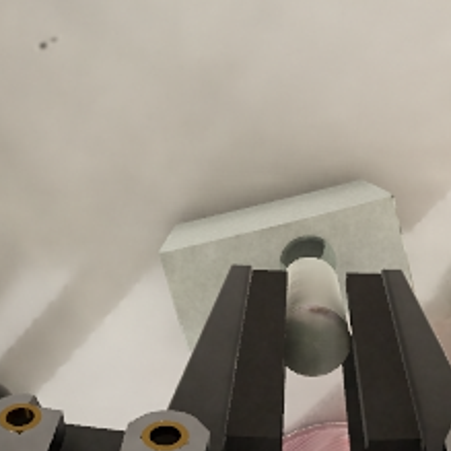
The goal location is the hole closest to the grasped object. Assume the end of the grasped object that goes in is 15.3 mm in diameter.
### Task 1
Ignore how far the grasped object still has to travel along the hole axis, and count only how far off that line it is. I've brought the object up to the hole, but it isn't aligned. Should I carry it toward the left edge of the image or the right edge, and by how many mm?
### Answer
The right edge, 2.1 mm
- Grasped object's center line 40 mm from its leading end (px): [316, 329]
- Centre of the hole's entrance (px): [308, 263]
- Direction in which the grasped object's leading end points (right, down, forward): [-0.06, 0.02, 1.00]
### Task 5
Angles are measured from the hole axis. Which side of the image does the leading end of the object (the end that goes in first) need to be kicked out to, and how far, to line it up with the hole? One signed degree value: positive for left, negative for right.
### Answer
4.3°
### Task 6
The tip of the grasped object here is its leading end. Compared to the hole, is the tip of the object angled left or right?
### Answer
Right.
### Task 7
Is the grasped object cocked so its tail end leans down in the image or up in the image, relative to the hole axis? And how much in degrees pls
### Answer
Up, 0.2 degrees
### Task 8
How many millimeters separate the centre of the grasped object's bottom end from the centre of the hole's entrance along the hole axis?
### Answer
Hard to tell when looking along the axis: about 10 to 30 mm. A side view would settle it.
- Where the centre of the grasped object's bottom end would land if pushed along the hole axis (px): [301, 264]
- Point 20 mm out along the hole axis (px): [316, 278]
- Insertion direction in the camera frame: [-0.13, 0.01, 0.99]
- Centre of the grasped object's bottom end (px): [309, 283]
